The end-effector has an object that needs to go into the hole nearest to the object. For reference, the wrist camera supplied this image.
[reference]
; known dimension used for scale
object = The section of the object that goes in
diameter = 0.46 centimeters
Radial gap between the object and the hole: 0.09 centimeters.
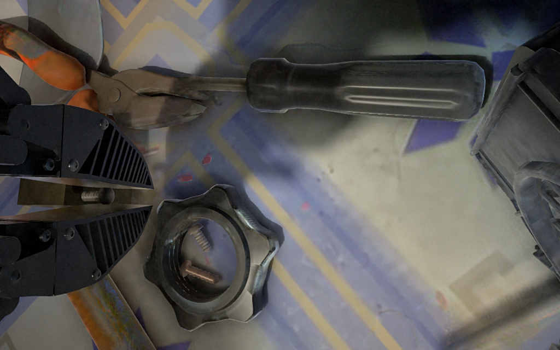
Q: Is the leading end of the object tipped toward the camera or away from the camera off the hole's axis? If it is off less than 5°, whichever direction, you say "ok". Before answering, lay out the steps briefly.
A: Leading end at (82, 196)
10 mm back along its center line: (99, 195)
If it were straight, that would be at (99, 196)
The difference has a component of 0.1 px away from the camera
At about 1.73 px/mm, that's 0.1 / 1.73 = 0.1 mm
Its rear end leans asin(0.1 / 10) = 1° that way, so its leading end points toward the camera
=> ok
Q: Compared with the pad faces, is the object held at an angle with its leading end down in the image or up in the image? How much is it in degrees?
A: 4° down
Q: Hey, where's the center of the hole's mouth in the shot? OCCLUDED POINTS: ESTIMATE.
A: (77, 187)
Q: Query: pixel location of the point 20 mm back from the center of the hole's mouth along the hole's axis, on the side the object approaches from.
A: (112, 186)
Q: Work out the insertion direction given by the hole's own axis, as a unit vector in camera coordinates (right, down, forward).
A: [-0.93, 0.02, 0.36]
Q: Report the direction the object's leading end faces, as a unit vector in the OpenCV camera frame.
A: [-0.94, 0.04, 0.35]
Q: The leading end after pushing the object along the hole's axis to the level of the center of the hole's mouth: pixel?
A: (78, 196)
